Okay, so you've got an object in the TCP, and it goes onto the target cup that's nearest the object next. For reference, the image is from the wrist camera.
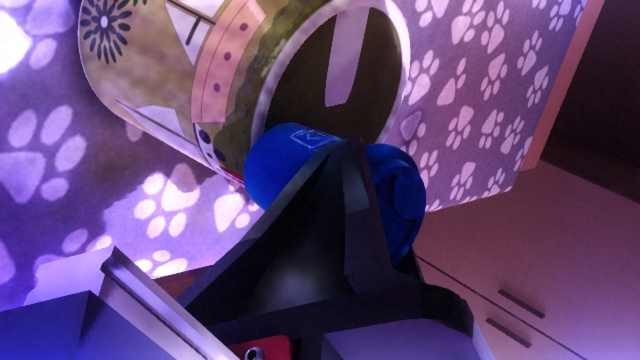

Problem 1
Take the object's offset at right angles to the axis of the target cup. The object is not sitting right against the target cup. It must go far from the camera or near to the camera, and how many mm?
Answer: Far from the camera, by 18 mm.
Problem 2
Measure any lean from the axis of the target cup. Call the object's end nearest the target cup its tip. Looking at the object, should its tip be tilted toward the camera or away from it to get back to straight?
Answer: toward
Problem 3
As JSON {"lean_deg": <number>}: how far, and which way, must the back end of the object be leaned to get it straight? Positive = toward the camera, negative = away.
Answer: {"lean_deg": -8}
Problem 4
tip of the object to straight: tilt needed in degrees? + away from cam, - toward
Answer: -8°
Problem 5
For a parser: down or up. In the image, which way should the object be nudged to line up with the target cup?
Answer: up
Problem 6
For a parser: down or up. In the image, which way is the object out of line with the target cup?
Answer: down
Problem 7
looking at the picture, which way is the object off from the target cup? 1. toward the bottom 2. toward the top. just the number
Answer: 1
